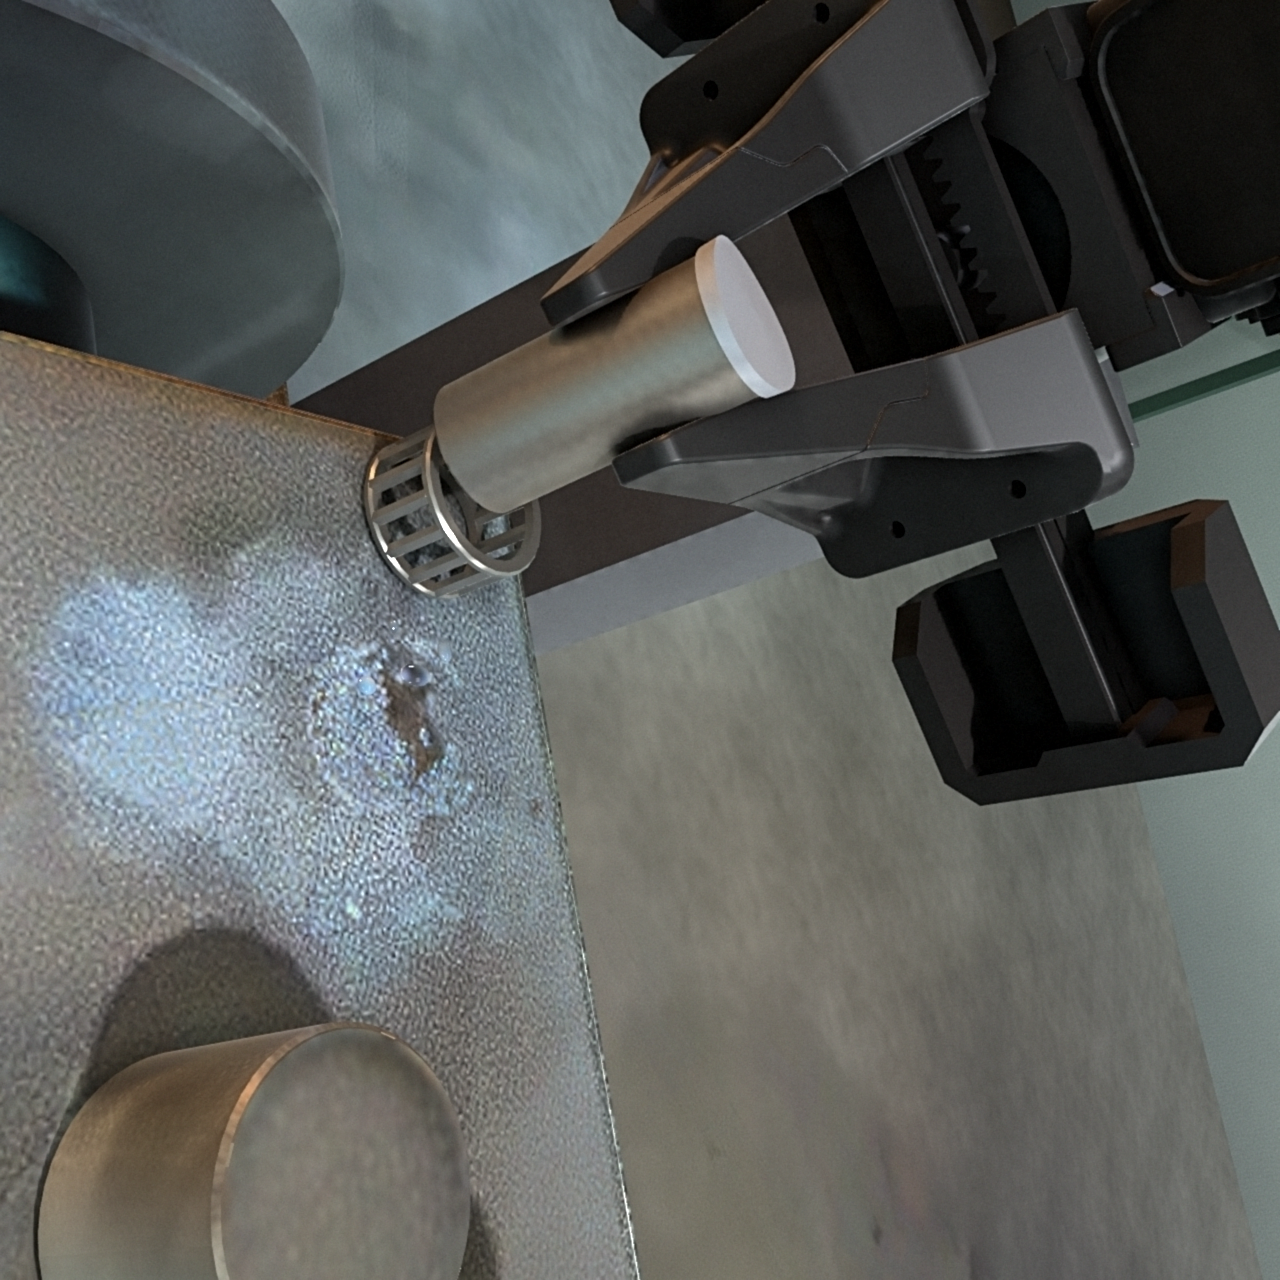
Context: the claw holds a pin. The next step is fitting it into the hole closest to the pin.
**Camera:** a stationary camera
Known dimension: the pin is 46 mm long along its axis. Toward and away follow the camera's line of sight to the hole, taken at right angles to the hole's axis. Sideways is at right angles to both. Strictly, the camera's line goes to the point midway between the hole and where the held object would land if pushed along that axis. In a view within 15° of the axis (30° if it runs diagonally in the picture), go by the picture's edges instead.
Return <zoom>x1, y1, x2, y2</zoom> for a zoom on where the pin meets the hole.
<zoom>290, 160, 820, 690</zoom>
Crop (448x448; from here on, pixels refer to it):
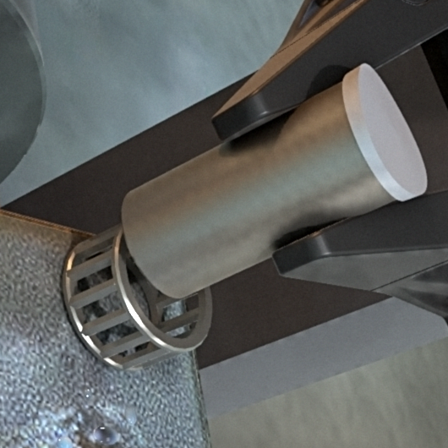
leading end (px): [156, 245]
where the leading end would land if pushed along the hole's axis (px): [147, 249]
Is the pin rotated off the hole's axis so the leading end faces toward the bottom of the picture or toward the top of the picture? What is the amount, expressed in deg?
1 deg down
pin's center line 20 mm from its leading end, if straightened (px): [248, 202]
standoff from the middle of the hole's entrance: 2.0 mm
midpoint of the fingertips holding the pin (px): [262, 198]
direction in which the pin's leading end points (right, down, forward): [-0.84, 0.33, 0.42]
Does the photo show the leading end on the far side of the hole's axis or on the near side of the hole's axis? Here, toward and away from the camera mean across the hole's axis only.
near side
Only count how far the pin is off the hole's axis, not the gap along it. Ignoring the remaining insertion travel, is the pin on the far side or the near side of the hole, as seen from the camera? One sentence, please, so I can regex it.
It is on the near side.
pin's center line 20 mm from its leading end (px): [254, 197]
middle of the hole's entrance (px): [167, 282]
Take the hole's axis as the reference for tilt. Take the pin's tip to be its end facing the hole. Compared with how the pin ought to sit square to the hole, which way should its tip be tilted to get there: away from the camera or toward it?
Away from the camera
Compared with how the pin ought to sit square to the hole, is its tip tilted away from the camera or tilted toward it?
Toward it
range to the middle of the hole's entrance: 21.0 cm
